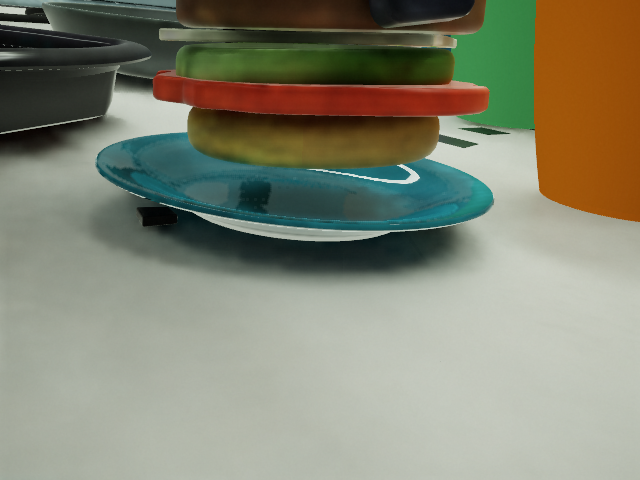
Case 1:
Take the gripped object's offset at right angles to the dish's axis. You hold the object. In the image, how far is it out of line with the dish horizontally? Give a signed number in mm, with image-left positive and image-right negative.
-4 mm
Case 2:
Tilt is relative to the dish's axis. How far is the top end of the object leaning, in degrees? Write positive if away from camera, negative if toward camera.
+2°
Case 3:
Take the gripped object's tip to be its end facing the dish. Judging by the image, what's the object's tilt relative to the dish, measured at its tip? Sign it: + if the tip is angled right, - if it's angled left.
4°
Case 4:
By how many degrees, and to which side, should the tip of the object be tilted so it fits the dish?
4° to the left
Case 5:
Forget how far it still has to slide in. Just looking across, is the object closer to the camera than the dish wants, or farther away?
closer
